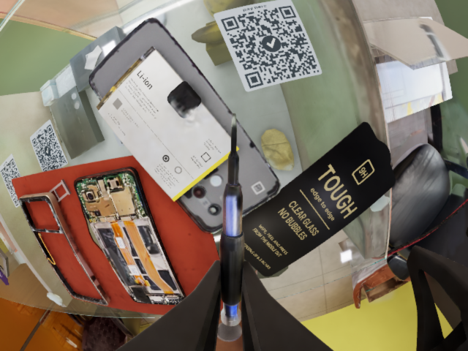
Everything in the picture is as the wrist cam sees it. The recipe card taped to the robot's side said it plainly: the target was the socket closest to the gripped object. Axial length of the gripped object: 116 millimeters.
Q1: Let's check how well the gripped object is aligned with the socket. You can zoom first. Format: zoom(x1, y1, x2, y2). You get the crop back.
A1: zoom(200, 241, 310, 351)
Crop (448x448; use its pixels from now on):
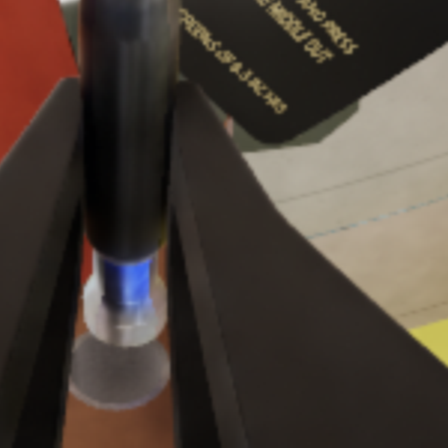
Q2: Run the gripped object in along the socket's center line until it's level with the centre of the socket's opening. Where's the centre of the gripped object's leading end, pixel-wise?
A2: (133, 392)
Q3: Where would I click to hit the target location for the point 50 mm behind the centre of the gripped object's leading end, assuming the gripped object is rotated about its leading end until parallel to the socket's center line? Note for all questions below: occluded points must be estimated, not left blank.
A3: (104, 90)
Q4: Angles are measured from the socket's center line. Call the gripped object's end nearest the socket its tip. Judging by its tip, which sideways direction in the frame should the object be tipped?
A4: Right
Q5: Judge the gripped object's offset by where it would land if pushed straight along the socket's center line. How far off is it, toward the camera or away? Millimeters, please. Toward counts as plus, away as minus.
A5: +6.0 mm
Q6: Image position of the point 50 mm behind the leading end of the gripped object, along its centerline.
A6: (127, 86)
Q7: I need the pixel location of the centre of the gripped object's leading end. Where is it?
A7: (125, 316)
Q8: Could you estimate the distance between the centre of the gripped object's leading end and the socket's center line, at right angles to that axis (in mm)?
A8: 6.4 mm
